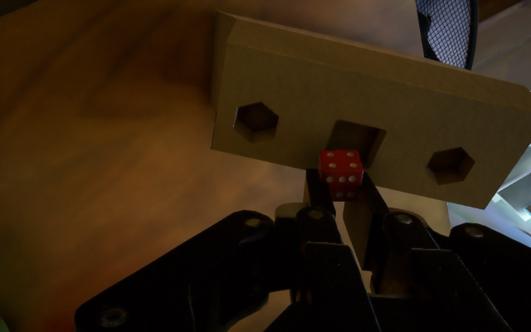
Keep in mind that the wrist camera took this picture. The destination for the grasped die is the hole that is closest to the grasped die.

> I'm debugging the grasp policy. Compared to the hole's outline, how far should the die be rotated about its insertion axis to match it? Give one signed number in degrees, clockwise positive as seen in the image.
12°

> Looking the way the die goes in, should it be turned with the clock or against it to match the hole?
With it

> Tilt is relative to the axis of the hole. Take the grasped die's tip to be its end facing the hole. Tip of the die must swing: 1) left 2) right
2

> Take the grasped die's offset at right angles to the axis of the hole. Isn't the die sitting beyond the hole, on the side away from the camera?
Yes

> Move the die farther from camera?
No

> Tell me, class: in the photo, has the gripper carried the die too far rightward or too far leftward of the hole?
It has carried it too far leftward.

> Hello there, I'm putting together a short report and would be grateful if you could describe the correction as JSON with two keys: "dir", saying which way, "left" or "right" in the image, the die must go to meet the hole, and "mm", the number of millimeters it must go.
{"dir": "right", "mm": 7.1}
